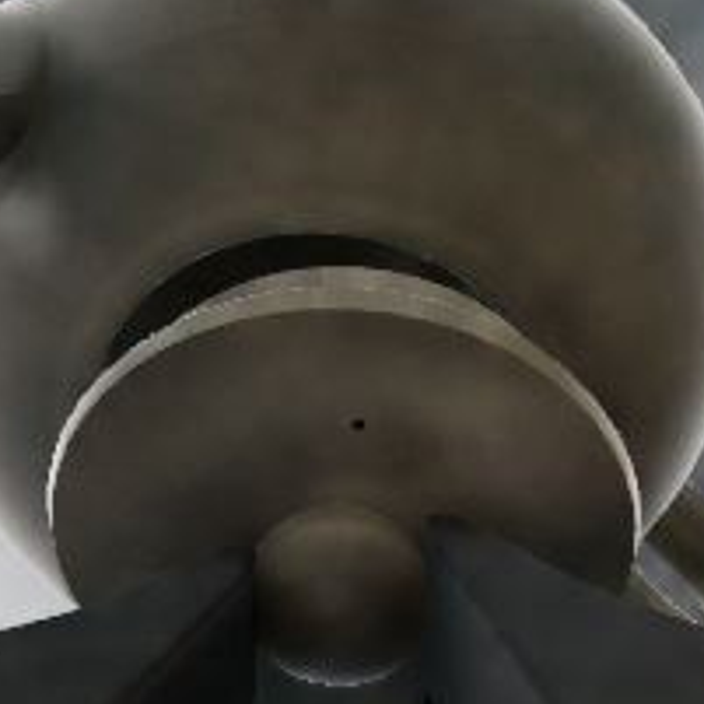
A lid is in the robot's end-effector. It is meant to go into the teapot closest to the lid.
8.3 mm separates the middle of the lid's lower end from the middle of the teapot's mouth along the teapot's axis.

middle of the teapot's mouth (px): (315, 438)
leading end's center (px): (345, 444)
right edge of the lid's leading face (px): (570, 457)
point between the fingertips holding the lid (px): (338, 614)
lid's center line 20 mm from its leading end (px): (336, 641)
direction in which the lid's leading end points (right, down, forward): [0.05, -0.49, 0.87]
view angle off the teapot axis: 35 degrees
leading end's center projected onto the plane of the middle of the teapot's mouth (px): (347, 386)
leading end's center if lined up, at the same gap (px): (311, 498)
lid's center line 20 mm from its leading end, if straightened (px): (339, 616)
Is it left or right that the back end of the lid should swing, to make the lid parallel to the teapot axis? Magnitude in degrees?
0 degrees
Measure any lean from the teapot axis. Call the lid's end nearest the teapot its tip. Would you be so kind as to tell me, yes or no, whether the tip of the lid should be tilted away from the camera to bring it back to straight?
Yes
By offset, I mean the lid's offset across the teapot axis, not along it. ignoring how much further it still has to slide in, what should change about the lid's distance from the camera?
make it farther
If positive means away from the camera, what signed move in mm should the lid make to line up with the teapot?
+5.5 mm
